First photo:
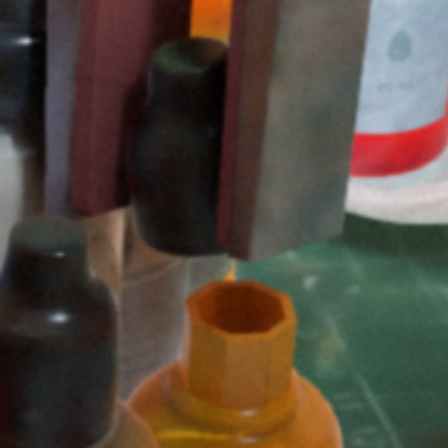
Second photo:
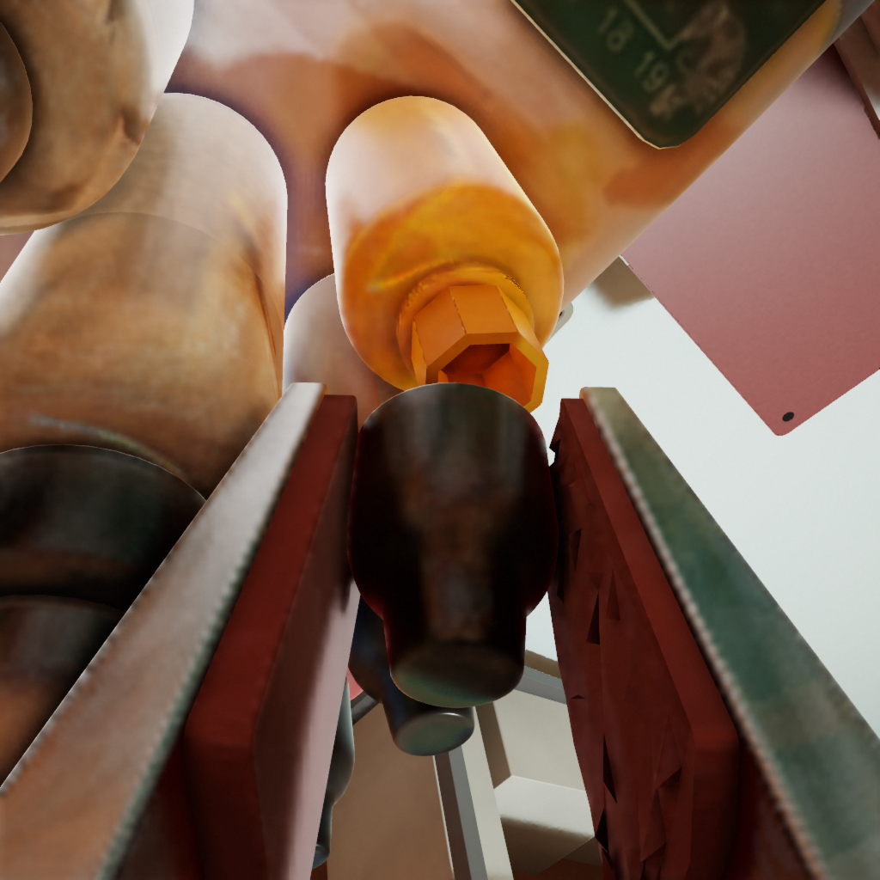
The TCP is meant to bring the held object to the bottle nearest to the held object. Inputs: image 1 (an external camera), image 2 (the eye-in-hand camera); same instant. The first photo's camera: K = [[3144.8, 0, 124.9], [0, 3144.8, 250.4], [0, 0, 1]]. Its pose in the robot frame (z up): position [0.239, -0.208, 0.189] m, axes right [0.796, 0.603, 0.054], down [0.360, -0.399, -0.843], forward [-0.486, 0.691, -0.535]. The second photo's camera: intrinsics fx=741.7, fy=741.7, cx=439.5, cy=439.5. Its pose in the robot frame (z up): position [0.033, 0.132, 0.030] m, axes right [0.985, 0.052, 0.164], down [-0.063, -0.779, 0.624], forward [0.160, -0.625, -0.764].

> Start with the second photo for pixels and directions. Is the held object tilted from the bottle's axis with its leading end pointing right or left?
right
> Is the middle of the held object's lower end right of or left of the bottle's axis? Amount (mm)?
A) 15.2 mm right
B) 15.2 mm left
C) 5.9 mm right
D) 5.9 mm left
D
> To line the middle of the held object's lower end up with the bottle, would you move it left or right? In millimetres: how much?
5.9 mm right
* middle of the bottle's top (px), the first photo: (240, 309)
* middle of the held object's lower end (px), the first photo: (207, 222)
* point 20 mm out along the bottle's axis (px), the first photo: (252, 179)
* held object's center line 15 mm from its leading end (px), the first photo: (196, 120)
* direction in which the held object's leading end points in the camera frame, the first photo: [0.11, 0.87, 0.48]
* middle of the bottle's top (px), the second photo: (485, 386)
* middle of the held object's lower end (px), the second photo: (450, 455)
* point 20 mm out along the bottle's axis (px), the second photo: (531, 508)
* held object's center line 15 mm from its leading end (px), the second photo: (451, 574)
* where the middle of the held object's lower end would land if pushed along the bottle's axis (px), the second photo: (433, 392)
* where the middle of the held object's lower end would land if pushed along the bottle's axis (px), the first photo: (201, 293)
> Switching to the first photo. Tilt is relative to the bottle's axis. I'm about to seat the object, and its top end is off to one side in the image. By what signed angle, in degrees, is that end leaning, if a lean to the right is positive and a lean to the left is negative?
-10°
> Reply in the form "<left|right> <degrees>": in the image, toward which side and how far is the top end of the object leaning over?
left 10
